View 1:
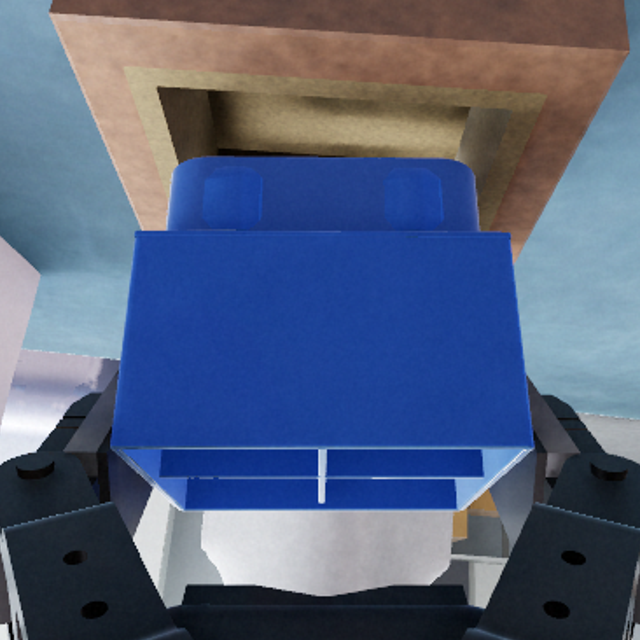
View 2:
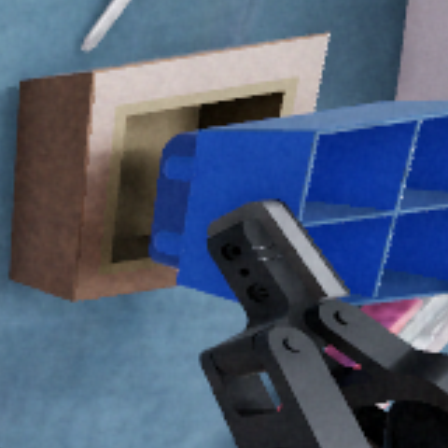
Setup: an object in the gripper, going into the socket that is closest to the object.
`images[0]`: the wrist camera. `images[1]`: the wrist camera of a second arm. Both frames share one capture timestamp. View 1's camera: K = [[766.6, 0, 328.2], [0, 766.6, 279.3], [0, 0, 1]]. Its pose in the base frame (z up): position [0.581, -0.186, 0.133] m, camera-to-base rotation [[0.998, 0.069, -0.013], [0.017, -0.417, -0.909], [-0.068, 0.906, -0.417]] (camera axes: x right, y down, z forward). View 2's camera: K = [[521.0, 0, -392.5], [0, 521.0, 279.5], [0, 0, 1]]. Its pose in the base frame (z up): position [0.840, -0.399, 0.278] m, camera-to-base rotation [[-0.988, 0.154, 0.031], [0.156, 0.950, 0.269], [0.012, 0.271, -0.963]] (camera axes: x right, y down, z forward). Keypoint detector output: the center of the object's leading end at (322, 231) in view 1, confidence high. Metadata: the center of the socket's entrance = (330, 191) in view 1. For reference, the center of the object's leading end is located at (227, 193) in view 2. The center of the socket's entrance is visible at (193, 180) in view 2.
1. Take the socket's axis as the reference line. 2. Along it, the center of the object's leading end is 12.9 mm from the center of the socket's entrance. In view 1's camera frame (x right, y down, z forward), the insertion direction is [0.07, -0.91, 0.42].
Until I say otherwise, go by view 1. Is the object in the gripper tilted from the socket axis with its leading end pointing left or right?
left
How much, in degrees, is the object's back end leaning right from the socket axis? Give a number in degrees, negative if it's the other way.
+4
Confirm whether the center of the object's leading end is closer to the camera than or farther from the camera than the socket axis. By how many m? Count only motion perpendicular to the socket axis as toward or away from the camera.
closer, 0.0042 m
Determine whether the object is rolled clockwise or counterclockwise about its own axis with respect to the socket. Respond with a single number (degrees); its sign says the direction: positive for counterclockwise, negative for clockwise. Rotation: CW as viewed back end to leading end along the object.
0
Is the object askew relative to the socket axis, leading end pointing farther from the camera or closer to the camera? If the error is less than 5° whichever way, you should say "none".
none
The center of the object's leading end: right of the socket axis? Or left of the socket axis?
left
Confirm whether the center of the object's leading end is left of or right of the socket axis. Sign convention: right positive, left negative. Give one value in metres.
-0.0010
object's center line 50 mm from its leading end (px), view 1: (322, 464)
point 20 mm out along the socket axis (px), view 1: (324, 270)
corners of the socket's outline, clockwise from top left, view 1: (155, 85), (513, 109), (453, 265), (202, 248)
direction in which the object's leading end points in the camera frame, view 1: [0.00, -0.91, 0.42]
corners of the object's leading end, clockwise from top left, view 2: (162, 135), (316, 112), (288, 248), (146, 266)
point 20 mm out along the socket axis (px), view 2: (246, 185)
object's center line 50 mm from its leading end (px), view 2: (386, 211)
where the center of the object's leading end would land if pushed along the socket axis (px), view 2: (194, 189)
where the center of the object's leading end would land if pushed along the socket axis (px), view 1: (326, 181)
